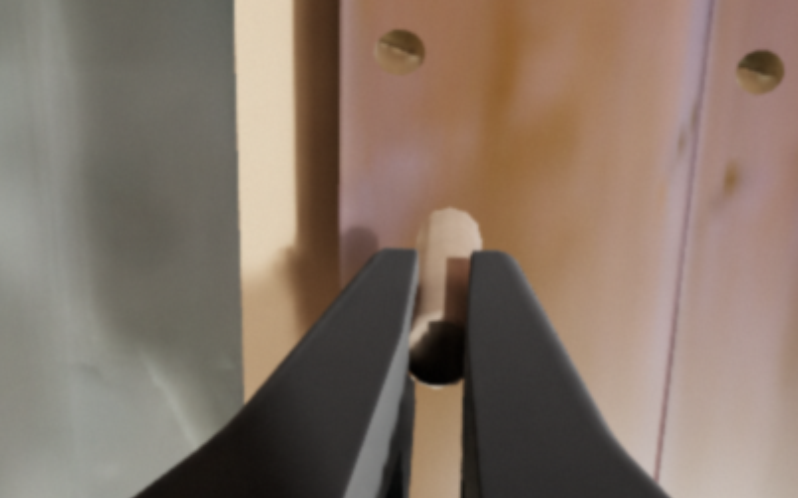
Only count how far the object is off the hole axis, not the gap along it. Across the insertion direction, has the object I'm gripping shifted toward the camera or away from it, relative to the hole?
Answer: It has shifted away from the camera.
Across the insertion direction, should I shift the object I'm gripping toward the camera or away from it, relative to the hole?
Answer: I should shift it toward the camera.
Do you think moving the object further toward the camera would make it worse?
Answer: No
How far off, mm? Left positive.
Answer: -4.8 mm
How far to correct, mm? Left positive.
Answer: 4.8 mm
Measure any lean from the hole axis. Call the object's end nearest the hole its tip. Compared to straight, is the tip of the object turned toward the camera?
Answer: No
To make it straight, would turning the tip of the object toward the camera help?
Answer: Yes
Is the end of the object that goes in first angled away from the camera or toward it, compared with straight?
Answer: away
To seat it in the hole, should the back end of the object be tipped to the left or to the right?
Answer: right
